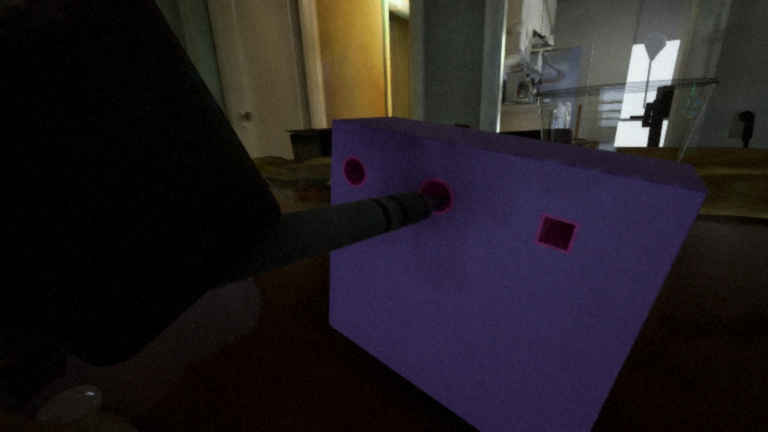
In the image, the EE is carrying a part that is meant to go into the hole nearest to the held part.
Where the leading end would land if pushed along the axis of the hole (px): [443, 200]
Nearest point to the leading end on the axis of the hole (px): [434, 197]
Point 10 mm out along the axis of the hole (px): [415, 205]
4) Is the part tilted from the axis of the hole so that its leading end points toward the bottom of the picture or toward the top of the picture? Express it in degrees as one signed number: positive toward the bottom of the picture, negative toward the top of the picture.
5
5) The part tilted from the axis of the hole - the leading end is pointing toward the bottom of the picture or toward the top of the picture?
Down
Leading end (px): [442, 200]
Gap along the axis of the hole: 1 mm
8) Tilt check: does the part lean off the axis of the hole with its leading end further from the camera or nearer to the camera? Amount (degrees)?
2° further
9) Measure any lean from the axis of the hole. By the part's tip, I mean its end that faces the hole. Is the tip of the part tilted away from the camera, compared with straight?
Yes
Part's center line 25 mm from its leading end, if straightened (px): [384, 227]
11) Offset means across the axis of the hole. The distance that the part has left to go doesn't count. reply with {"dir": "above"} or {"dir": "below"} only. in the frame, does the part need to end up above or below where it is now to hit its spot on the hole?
{"dir": "above"}
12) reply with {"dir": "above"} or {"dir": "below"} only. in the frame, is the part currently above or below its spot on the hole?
{"dir": "below"}
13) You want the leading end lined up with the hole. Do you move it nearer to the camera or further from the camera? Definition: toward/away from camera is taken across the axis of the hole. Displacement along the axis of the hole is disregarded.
Further
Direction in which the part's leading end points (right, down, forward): [0.63, -0.17, 0.76]
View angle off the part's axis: 30°
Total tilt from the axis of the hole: 5°
